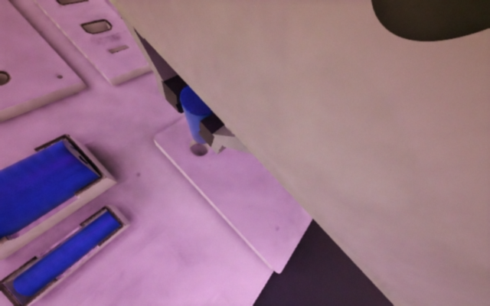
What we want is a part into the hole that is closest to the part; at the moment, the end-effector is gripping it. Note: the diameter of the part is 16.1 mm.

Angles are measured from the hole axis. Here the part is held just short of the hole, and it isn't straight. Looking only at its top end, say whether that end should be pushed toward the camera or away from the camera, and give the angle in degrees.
Away from the camera, 9°
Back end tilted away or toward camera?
toward
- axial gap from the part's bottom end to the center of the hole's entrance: 26 mm
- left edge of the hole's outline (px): (189,144)
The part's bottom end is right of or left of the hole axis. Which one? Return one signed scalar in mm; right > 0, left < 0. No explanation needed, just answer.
0
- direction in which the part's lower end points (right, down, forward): [-0.21, 0.20, 0.96]
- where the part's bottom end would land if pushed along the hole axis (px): (200,146)
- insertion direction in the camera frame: [-0.32, 0.32, 0.89]
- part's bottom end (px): (202,133)
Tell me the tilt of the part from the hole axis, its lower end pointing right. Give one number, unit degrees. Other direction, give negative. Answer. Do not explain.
6
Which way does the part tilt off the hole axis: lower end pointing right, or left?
right
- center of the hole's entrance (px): (199,146)
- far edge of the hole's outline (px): (201,137)
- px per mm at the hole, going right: 1.2
